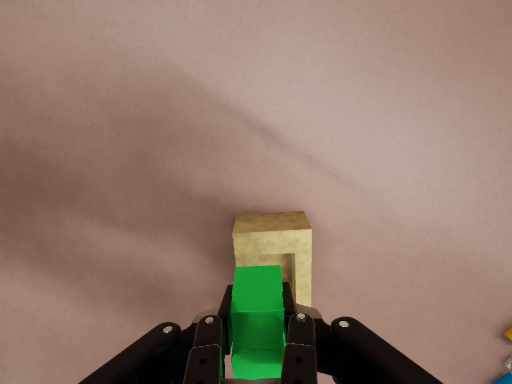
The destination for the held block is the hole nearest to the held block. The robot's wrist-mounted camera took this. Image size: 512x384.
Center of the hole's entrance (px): (277, 285)
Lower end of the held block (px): (260, 298)
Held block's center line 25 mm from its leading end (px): (260, 330)
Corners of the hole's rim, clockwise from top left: (256, 254), (295, 252), (296, 312), (261, 314)
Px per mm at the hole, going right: 1.1
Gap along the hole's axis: 28.7 mm
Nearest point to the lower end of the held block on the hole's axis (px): (279, 311)
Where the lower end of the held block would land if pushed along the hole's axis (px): (260, 273)
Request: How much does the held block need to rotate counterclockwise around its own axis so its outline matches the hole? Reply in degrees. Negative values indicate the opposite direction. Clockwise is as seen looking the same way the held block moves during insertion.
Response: 0.4
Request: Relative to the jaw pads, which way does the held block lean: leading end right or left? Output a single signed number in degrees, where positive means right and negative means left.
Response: -0.5
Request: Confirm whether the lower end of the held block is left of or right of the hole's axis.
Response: Left
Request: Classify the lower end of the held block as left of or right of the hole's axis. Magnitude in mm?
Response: 14.4 mm left
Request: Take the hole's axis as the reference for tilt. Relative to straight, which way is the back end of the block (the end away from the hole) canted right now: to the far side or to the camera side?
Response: Far side
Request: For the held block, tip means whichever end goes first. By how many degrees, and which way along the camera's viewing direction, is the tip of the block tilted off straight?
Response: 5.4° toward the camera
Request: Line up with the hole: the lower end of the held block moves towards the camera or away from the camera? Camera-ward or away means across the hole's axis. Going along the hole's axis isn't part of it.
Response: Away
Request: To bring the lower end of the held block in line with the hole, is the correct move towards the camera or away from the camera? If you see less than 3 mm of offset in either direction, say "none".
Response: Away
